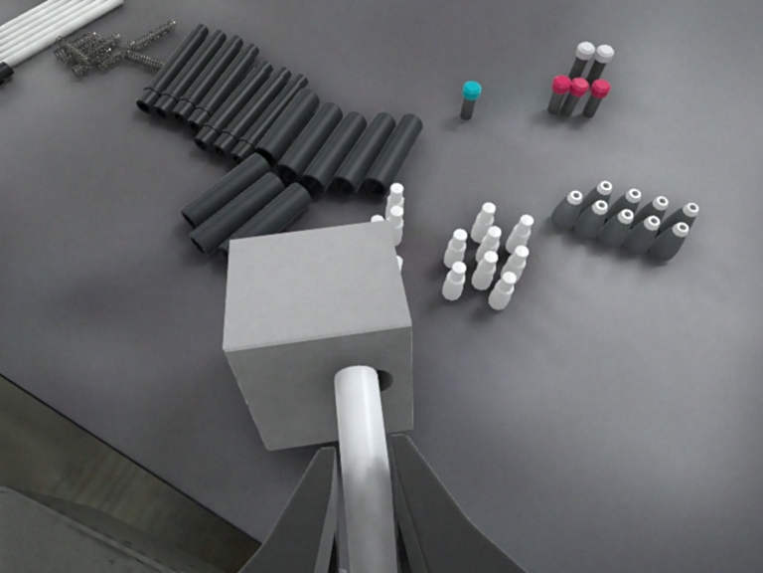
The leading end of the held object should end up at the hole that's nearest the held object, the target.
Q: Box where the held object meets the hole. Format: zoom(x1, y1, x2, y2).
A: zoom(200, 270, 500, 570)
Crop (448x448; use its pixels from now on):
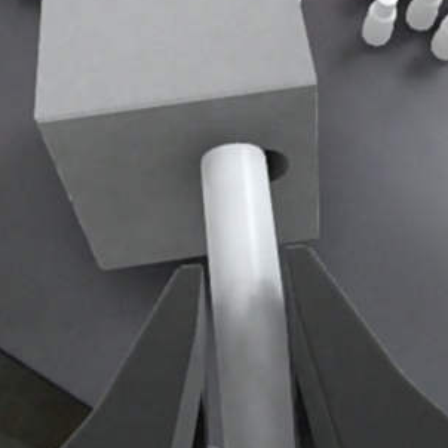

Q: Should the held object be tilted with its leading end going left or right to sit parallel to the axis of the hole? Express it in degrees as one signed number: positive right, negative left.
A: -1

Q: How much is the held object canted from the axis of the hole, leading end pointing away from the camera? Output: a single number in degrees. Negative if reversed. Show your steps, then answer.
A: If it were straight, the held object would be seen about 56° from end-on
It's seen about 66° from end-on
Its back end leans 66 - 56 = 10° away from the camera, so its leading end points toward the camera
So: -10

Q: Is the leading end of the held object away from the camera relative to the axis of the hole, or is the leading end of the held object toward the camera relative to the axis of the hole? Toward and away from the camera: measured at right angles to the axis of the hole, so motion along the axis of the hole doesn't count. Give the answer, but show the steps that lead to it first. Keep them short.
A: Leading end at (232,156), hole at (257,167)
Gap along the axis ≈ 2.9 mm
Pushed straight in, it lands at (230,140)
Its miss has a component of 30.5 px toward the camera
Scale that way ≈ 3.65 px/mm
Offset = 30.5 / 3.65 = 8.4 mm
So: toward
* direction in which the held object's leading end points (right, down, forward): [-0.12, -0.83, 0.54]
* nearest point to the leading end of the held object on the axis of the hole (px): (259,183)
